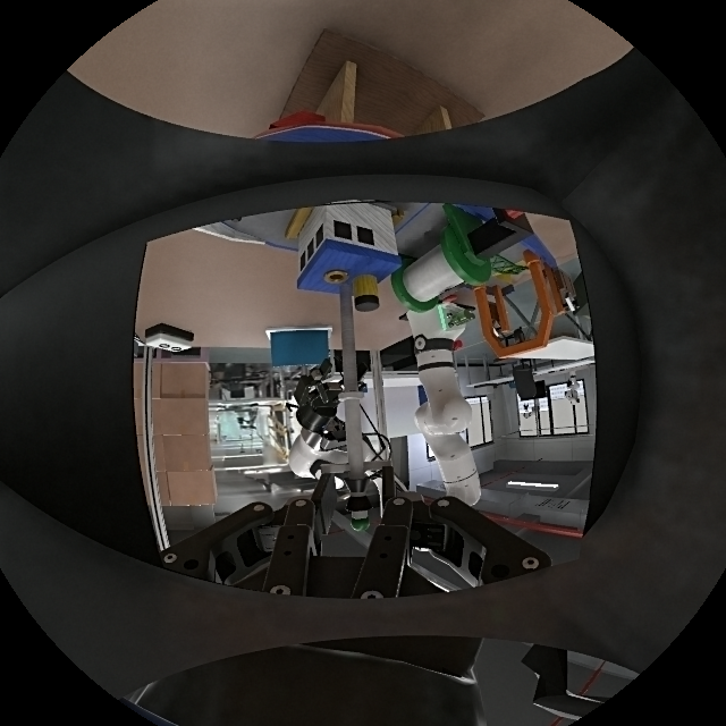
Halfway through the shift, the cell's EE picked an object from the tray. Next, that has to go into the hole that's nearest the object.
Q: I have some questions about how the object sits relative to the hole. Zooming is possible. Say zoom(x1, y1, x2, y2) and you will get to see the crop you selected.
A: zoom(270, 230, 390, 350)
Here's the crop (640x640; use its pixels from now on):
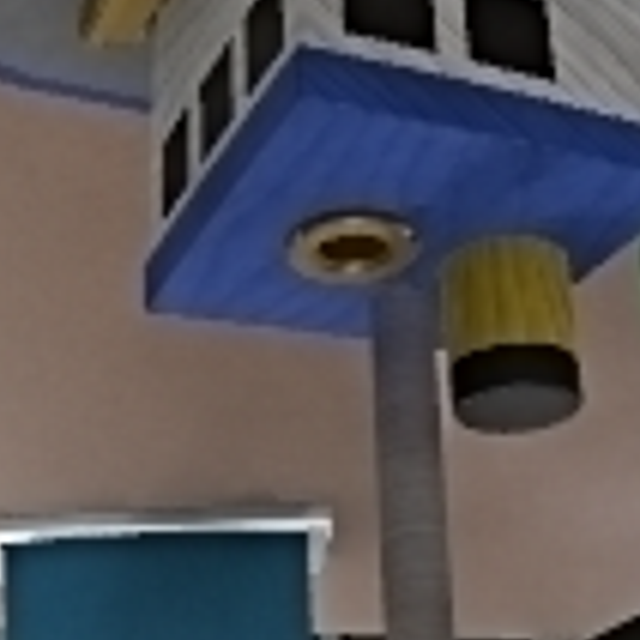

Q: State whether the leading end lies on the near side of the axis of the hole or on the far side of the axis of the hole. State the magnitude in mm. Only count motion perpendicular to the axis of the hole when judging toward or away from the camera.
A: far side, 0.3 mm

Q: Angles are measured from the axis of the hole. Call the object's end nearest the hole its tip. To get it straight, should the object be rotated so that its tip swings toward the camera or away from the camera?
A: Toward the camera

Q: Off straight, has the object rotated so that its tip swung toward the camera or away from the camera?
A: Away from the camera

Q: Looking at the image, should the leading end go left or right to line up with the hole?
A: left

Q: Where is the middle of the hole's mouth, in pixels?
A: (352, 254)

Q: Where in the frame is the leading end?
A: (400, 290)

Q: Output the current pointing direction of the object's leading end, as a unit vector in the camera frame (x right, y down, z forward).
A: [-0.07, -0.96, 0.27]

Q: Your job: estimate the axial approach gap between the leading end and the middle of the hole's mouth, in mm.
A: 5.4 mm

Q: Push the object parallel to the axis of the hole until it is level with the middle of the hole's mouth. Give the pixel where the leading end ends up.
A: (398, 252)

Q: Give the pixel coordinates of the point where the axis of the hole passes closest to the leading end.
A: (355, 292)
